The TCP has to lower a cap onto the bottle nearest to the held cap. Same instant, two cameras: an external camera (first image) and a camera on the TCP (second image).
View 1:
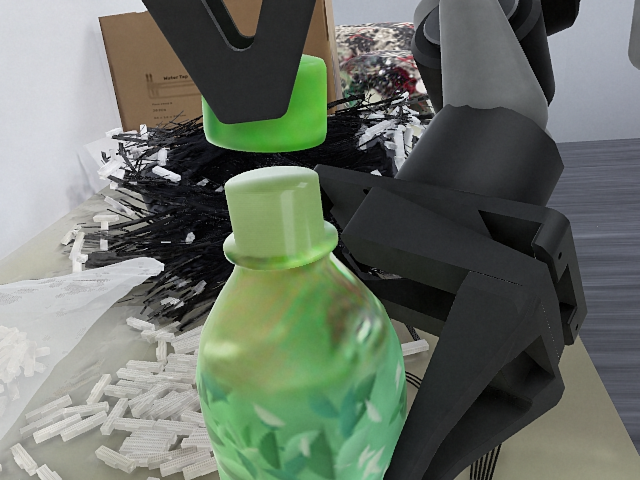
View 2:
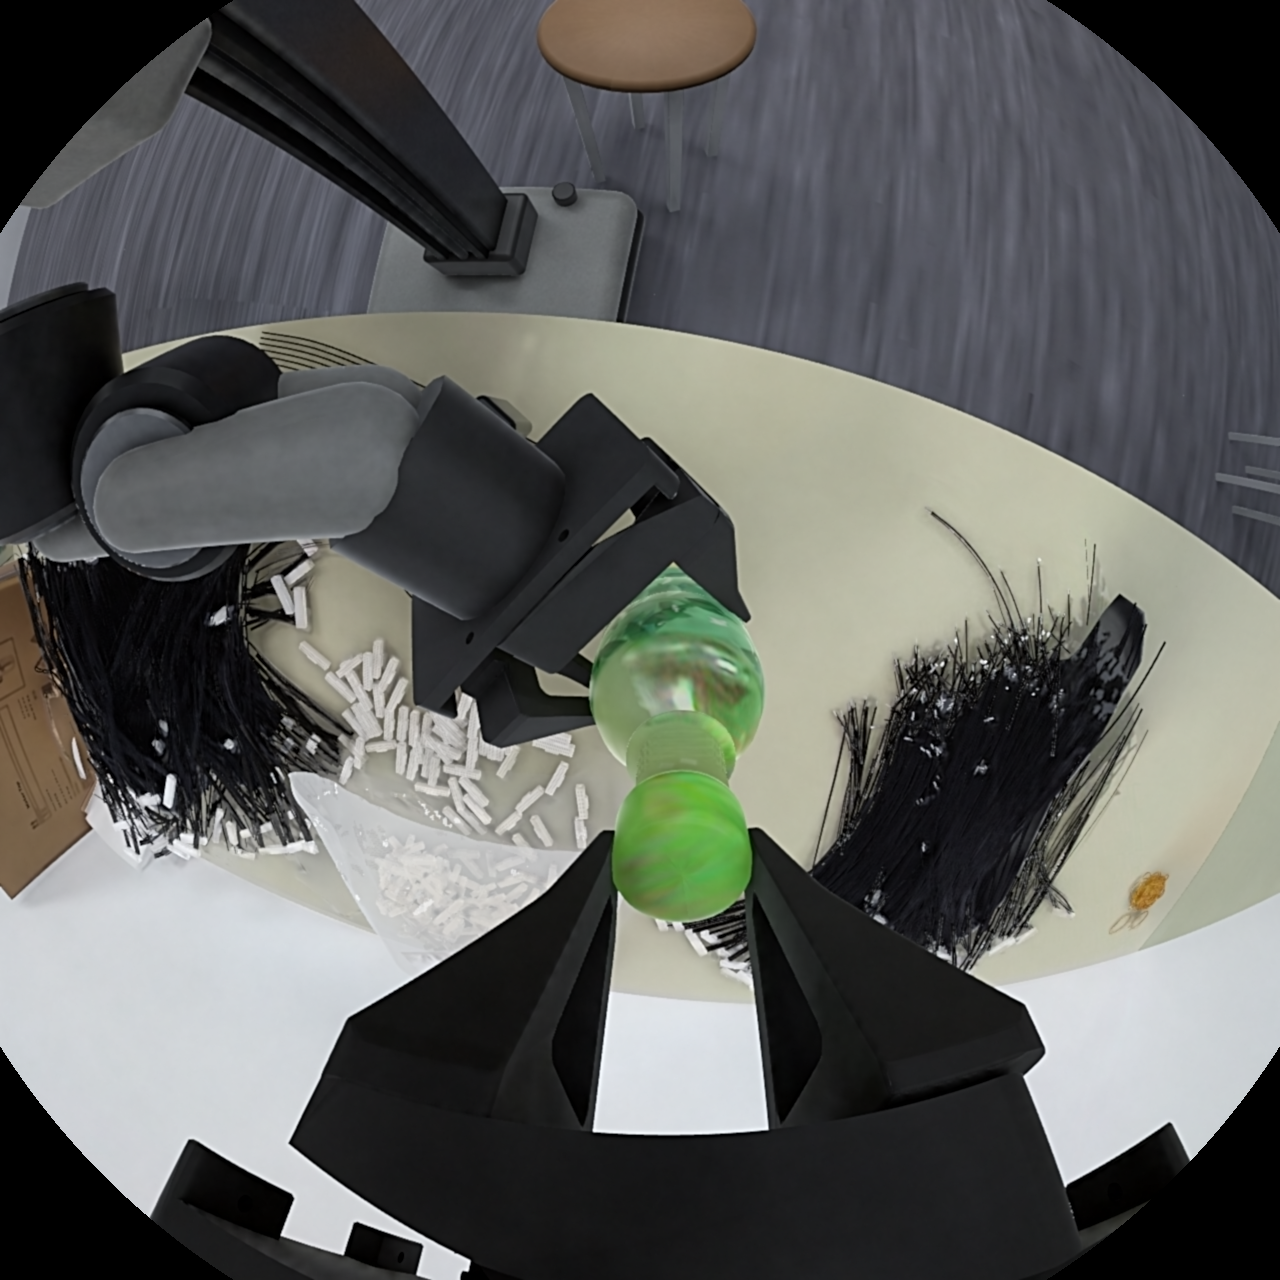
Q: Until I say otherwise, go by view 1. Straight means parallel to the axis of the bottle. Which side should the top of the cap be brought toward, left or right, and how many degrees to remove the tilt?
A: Left, 7°

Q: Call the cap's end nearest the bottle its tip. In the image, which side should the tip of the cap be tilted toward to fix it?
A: Right

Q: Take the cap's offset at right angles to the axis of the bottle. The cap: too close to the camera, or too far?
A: Too far
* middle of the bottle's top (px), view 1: (271, 180)
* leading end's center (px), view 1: (266, 136)
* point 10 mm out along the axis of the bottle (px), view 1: (265, 141)
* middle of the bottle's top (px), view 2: (682, 797)
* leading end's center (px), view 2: (680, 824)
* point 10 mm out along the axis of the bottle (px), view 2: (683, 822)
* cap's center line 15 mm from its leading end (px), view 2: (681, 862)
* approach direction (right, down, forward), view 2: [0.05, -0.34, 0.94]
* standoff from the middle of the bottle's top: 11.2 mm
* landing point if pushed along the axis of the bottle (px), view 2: (679, 796)
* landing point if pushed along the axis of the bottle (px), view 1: (272, 179)

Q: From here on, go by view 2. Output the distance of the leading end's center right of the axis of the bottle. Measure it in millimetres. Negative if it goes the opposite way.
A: -0.6

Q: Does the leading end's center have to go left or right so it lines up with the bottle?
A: right
